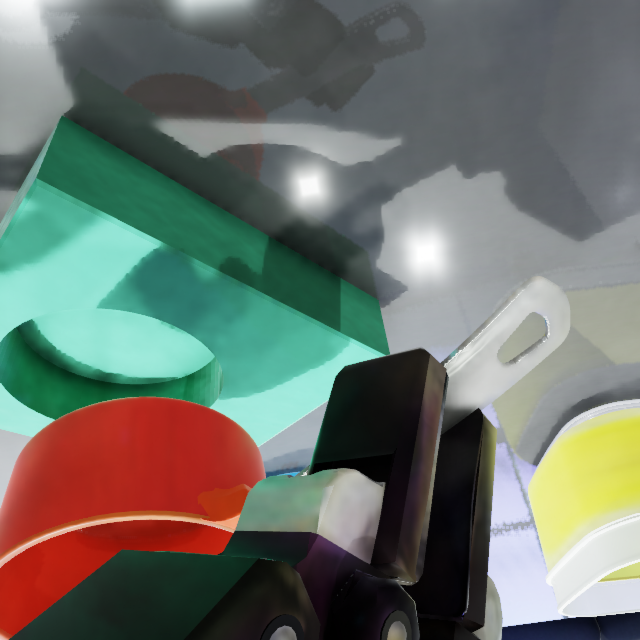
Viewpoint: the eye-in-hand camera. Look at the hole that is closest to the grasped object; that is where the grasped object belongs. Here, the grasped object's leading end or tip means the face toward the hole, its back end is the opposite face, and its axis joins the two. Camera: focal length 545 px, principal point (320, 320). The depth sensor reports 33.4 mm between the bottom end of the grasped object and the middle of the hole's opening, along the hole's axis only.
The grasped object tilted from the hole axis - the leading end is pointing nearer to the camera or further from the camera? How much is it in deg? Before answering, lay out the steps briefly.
If it were straight, the grasped object would be seen about 65° from end-on
It's seen about 53° from end-on
Its back end leans 65 - 53 = 12° nearer to the camera, so its leading end points further from the camera
Final answer: 12 degrees further
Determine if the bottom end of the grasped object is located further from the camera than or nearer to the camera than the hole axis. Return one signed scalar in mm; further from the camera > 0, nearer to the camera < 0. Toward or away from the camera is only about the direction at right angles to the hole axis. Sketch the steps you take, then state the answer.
Leading end at (146, 471), hole at (114, 379)
Gap along the axis ≈ 33.4 mm
Pushed straight in, it lands at (158, 366)
Its miss has a component of 17.4 px nearer to the camera
Scale that way ≈ 1.9 px/mm
Offset = 17.4 / 1.9 = 9.2 mm
Final answer: -9.2
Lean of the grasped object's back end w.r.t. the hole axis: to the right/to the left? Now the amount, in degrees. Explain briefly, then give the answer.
Leading end at (146, 471)
20 mm back along its center line: (141, 543)
If it were straight, that would be at (136, 551)
The difference has a component of 3.7 px to the right
At about 4.46 px/mm, that's 3.7 / 4.46 = 0.8 mm
Its back end leans asin(0.8 / 20) = 2° that way, so its leading end points to the left
Final answer: 2 degrees right
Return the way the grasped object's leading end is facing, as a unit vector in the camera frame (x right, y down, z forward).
[-0.19, -0.62, 0.76]
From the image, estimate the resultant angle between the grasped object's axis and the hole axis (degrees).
12
